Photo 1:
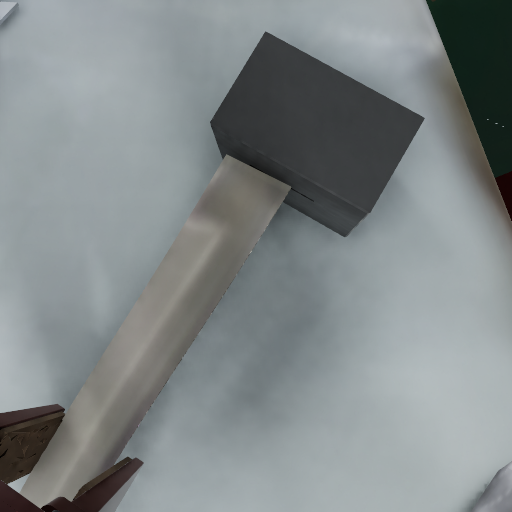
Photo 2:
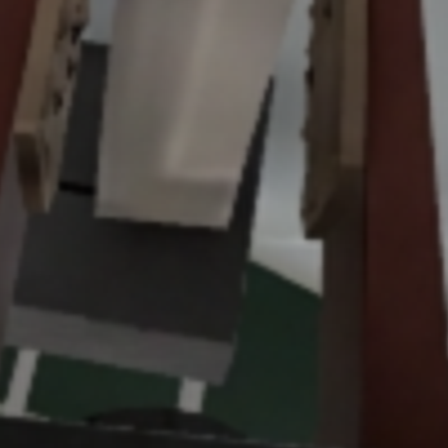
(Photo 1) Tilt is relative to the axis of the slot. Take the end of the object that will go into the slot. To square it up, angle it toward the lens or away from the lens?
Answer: Away from the lens
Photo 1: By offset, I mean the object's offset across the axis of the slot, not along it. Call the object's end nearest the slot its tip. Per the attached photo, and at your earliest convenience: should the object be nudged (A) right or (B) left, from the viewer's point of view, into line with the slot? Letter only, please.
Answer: A
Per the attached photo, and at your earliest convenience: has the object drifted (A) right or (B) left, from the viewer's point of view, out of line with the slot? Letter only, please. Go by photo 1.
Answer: B
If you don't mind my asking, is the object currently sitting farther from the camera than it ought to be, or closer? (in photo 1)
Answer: closer
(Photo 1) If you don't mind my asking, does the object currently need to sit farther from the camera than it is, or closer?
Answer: farther
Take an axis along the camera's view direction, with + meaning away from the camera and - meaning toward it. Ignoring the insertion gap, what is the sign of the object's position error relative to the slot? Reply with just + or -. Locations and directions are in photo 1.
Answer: -
